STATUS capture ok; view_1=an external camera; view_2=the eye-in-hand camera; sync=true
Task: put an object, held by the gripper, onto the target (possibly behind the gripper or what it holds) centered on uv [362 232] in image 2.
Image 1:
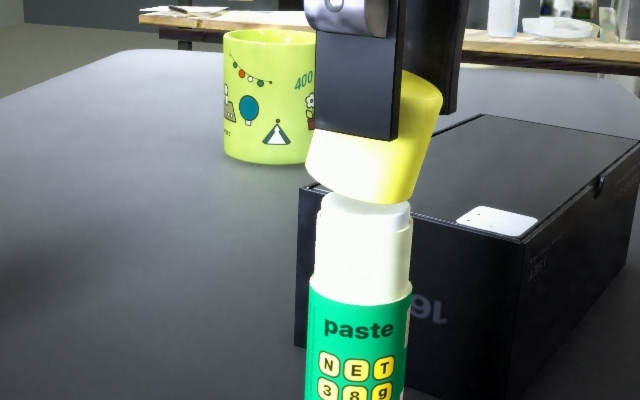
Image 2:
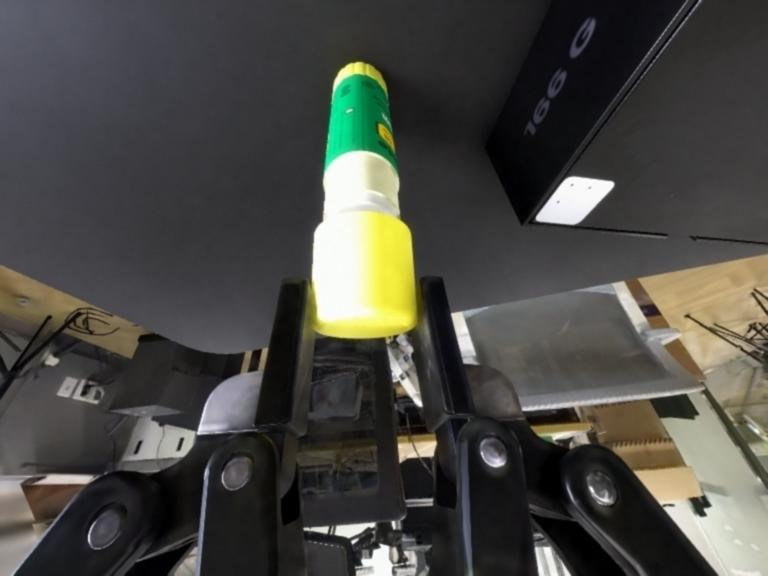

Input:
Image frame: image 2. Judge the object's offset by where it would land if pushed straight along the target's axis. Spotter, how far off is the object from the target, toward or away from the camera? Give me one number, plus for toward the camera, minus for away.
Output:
+3 mm
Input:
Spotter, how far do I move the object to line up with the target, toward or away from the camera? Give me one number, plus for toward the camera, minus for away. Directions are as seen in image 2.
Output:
-3 mm
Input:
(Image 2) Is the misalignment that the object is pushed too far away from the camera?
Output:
No
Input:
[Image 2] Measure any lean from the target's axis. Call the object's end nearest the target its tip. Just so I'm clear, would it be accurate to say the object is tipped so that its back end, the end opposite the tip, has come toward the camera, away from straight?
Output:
No
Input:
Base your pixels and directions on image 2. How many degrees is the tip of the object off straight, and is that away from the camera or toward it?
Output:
13.9°, toward the camera
